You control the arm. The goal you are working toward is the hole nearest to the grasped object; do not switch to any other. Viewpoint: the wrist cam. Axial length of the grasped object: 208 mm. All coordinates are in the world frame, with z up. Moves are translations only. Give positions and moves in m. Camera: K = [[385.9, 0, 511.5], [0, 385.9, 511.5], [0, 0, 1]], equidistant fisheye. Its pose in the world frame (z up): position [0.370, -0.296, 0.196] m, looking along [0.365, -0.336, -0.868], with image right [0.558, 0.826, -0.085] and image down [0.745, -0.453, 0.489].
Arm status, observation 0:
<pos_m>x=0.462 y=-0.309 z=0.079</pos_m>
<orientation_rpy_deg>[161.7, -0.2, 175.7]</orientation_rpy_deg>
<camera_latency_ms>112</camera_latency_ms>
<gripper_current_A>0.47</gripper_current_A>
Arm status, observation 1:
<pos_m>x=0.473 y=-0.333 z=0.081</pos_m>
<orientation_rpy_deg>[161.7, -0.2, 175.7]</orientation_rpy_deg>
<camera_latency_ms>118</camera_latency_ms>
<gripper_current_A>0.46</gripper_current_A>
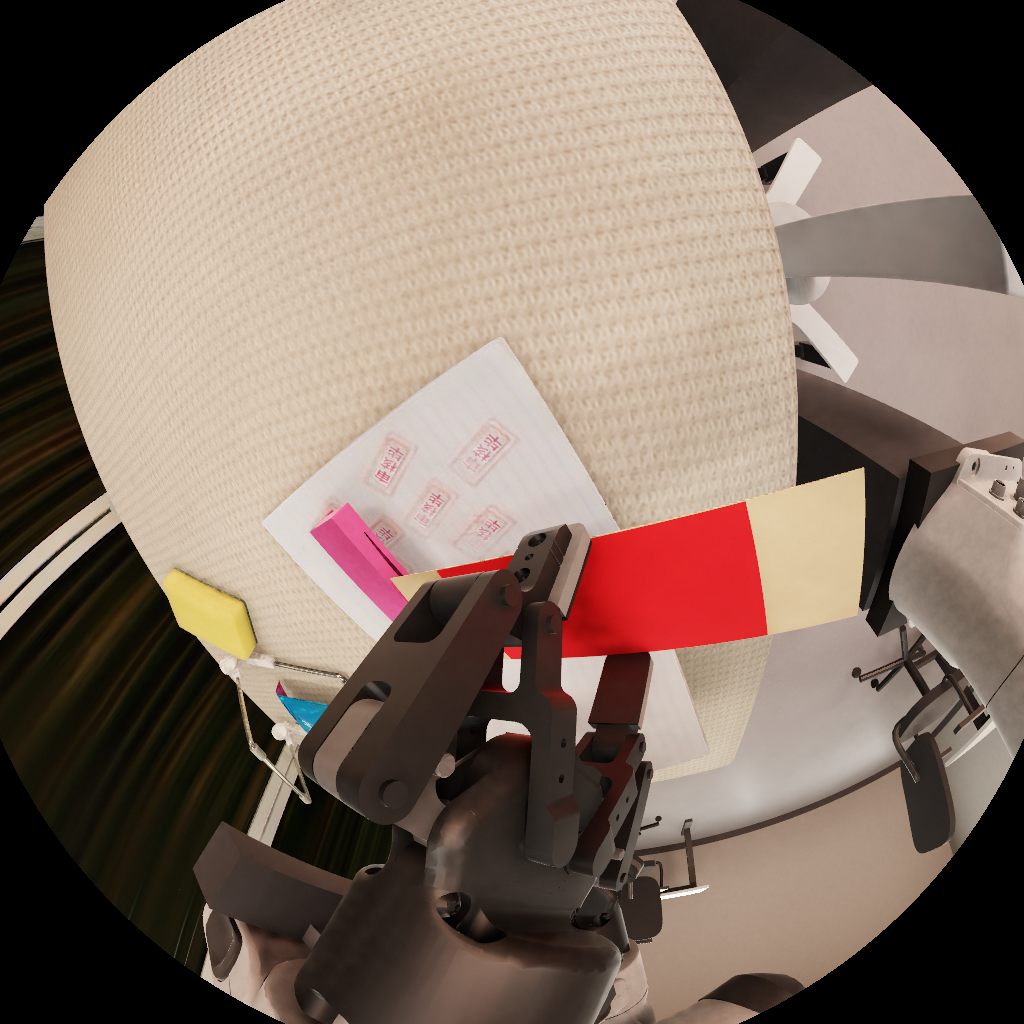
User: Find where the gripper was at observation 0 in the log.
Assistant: x=0.462 y=-0.309 z=0.079

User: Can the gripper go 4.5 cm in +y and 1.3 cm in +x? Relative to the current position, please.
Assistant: x=0.013 y=0.045 z=0.000
